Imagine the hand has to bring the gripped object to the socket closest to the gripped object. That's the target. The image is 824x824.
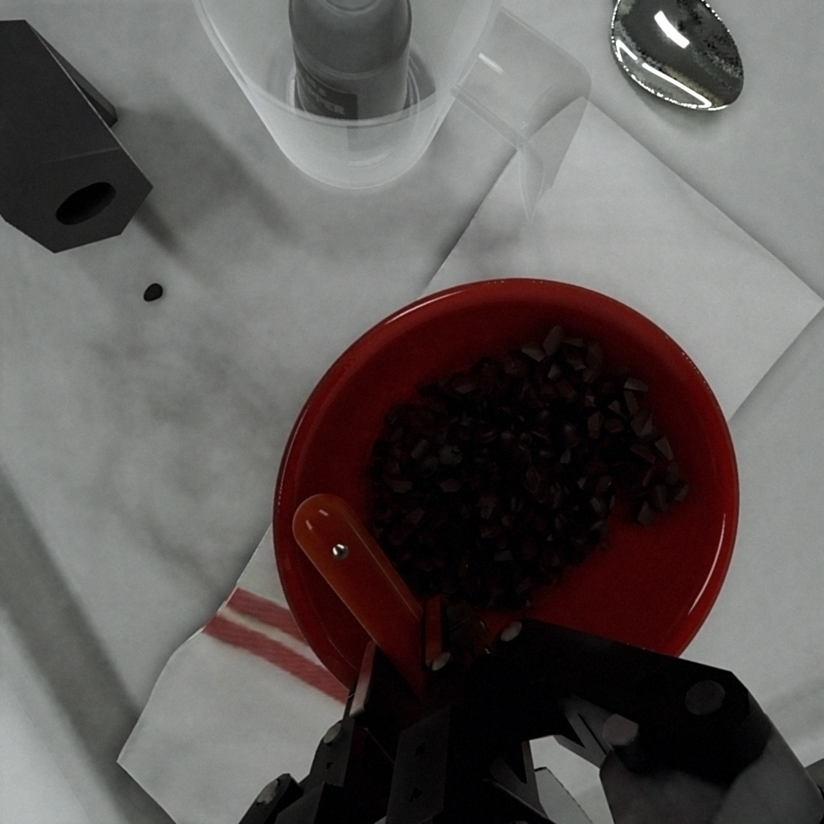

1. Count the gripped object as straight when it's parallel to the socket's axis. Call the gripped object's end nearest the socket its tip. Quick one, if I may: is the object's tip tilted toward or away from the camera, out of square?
Toward
